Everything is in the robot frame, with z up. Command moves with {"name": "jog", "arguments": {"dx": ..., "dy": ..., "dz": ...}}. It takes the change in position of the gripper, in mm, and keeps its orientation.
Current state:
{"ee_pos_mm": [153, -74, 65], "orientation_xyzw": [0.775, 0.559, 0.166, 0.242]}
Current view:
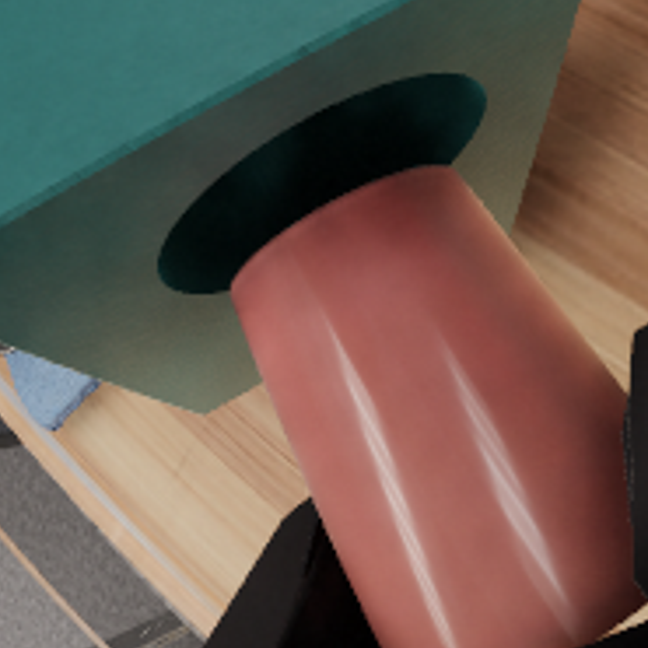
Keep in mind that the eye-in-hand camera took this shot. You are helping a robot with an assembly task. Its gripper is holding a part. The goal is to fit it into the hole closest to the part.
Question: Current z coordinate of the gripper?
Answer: 65 mm

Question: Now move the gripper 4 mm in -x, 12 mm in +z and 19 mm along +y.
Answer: {"name": "jog", "arguments": {"dx": -4, "dy": 19, "dz": 12}}
